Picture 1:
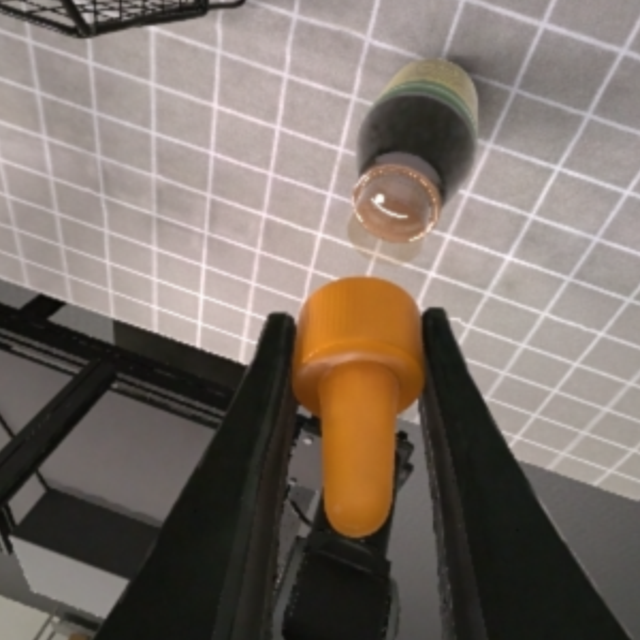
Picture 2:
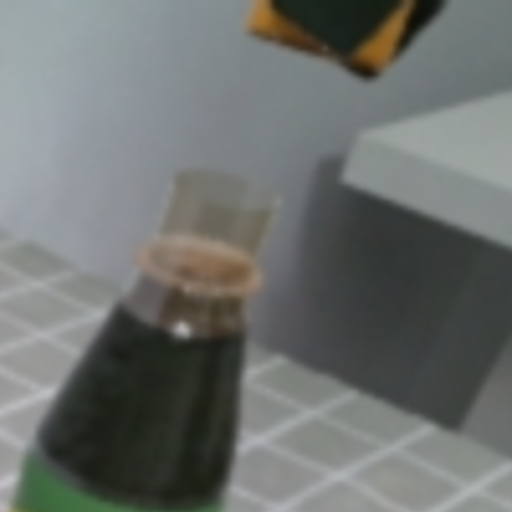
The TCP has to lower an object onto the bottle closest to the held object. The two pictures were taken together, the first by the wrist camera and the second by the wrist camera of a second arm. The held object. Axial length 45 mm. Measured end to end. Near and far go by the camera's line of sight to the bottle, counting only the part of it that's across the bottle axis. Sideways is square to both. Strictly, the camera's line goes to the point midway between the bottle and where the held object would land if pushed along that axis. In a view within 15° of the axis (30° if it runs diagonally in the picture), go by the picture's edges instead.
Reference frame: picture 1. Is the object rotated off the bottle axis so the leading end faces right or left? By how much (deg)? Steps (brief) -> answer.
Leading end at (360, 321)
30 mm back along its center line: (358, 440)
If it were straight, that would be at (321, 437)
The difference has a component of 36.6 px right
At about 5.15 px/mm, that's 36.6 / 5.15 = 7.1 mm
Its tail end leans asin(7.1 / 30) = 14° that way, so its leading end points left
=> left, 14°

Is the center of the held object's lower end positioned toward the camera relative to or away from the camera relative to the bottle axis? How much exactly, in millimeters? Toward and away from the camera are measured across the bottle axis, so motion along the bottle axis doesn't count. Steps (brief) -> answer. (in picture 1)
Picture 1: leading end at (360, 321), bottle at (393, 210)
Picture 2: leading end at (313, 50), bottle at (203, 254)
Let g be the gap along the axis, d the offset away from picture 1's camera, and s the offset to the right in picture 1
s ≈ 1.3 mm
In picture 1 it looks 30.1 mm out along the axis: 0.54 g + 0.84 d - 0.01 s = 30.1
In picture 2 it looks 41.2 mm out along the axis: 0.96 g - 0.13 d + 0.26 s = 41.2
Solving: g = 43.6 mm, d = 7.8 mm
=> away, 7.8 mm
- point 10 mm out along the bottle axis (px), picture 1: (388, 226)
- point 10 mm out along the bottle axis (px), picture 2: (219, 209)
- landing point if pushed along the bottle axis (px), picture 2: (232, 264)
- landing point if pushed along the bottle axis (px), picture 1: (391, 228)

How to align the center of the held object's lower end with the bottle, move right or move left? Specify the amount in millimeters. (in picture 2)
left, 7.5 mm

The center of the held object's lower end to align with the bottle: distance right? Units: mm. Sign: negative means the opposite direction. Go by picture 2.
-7.5
